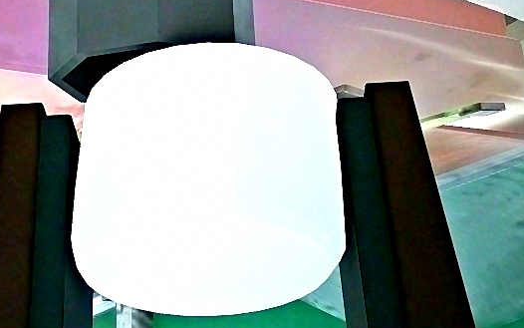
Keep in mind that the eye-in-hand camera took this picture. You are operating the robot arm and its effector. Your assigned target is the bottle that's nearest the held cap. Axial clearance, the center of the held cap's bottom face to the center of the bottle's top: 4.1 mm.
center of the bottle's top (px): [154, 78]
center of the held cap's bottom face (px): [210, 113]
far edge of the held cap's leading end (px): [209, 172]
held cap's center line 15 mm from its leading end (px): [215, 239]
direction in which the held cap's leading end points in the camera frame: [0.00, -0.81, 0.59]
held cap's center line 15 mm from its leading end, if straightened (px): [216, 249]
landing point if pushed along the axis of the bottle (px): [208, 78]
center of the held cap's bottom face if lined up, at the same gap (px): [155, 113]
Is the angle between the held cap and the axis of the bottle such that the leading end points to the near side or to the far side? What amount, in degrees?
far side, 14°
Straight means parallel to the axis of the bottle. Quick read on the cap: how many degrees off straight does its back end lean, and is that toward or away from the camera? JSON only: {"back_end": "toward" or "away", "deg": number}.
{"back_end": "toward", "deg": 14}
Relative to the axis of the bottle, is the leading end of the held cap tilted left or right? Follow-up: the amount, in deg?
right, 1°
